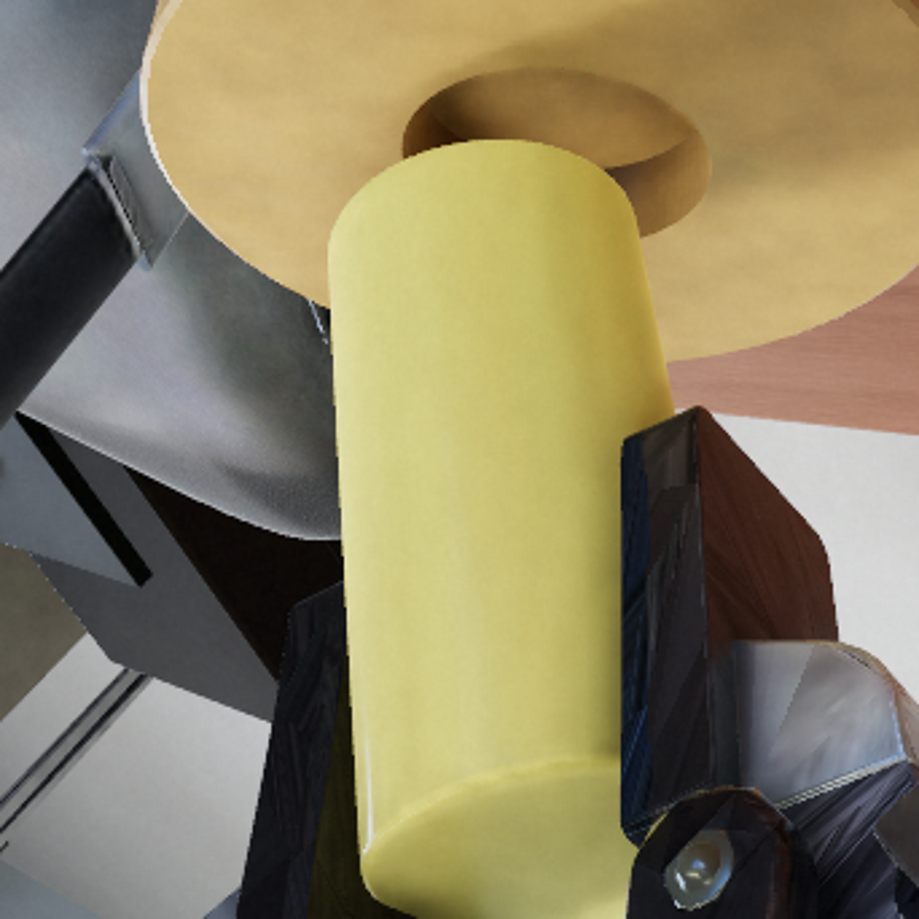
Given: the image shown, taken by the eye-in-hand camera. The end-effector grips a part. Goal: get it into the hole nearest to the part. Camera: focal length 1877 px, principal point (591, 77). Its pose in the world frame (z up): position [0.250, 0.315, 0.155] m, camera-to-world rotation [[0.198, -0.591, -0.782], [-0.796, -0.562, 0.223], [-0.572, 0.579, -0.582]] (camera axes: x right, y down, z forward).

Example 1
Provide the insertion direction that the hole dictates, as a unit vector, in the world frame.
[0.00, 0.53, -0.85]
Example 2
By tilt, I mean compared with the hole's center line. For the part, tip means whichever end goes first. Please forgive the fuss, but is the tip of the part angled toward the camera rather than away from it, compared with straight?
No
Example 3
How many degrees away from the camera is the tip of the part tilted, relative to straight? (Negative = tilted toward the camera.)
9°
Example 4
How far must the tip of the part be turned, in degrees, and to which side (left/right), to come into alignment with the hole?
11 degrees, right
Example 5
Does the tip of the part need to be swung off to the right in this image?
Yes.
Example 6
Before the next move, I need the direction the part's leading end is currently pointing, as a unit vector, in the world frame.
[-0.17, 0.66, -0.73]
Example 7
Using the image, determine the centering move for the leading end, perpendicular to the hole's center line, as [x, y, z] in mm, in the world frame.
[0.8, -5.3, -3.3]
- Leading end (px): (483, 242)
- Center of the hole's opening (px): (556, 163)
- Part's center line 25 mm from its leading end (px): (511, 459)
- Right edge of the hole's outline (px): (710, 179)
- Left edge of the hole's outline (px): (401, 147)
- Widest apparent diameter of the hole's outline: 310 px
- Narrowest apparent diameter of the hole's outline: 178 px
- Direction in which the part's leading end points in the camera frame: [-0.14, -0.70, 0.70]
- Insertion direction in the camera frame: [0.06, -0.79, 0.61]
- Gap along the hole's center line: 1.0 cm
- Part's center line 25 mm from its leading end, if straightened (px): (455, 480)
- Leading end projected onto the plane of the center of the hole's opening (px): (493, 157)
